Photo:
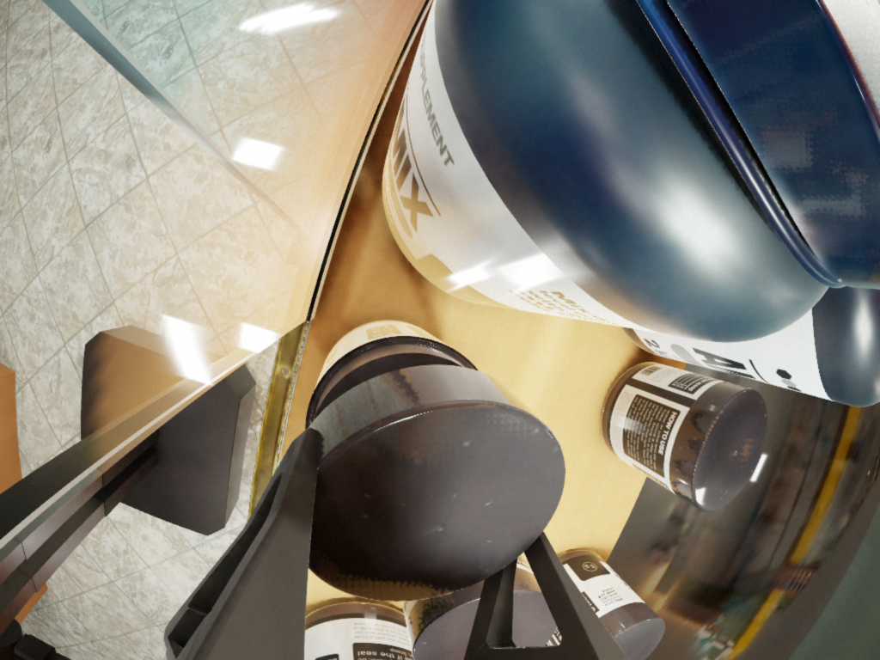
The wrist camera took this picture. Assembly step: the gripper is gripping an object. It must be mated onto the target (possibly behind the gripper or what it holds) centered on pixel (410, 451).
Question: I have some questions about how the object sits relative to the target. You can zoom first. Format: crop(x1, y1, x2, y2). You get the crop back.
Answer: crop(200, 230, 570, 600)
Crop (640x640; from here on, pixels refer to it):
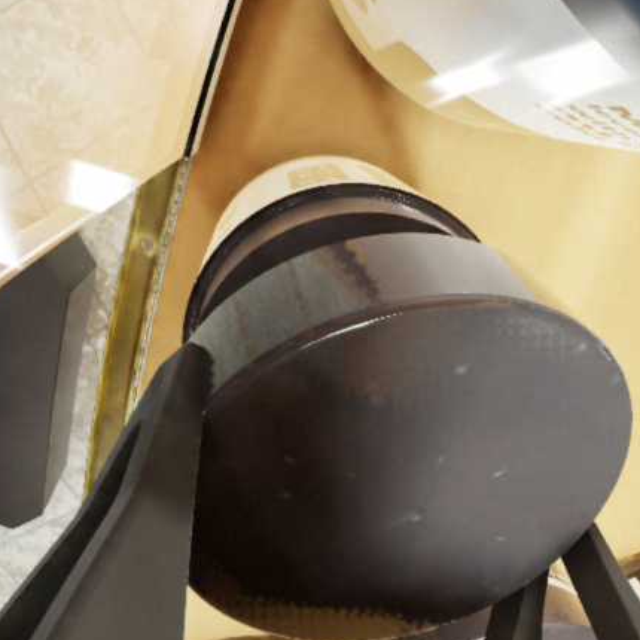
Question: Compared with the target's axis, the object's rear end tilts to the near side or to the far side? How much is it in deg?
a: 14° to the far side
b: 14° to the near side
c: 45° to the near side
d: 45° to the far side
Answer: a
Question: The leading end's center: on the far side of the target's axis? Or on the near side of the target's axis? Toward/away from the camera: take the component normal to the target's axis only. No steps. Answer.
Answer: far side
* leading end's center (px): (381,430)
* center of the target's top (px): (363,382)
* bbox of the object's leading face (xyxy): [157, 231, 578, 565]
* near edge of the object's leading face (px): (318,246)
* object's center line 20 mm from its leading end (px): (409,496)
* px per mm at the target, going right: 4.1
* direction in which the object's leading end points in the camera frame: [-0.29, -0.33, 0.90]
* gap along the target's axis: 23.2 mm
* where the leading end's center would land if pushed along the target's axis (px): (365,386)
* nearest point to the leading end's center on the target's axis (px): (379,426)
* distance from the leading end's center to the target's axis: 1.2 mm
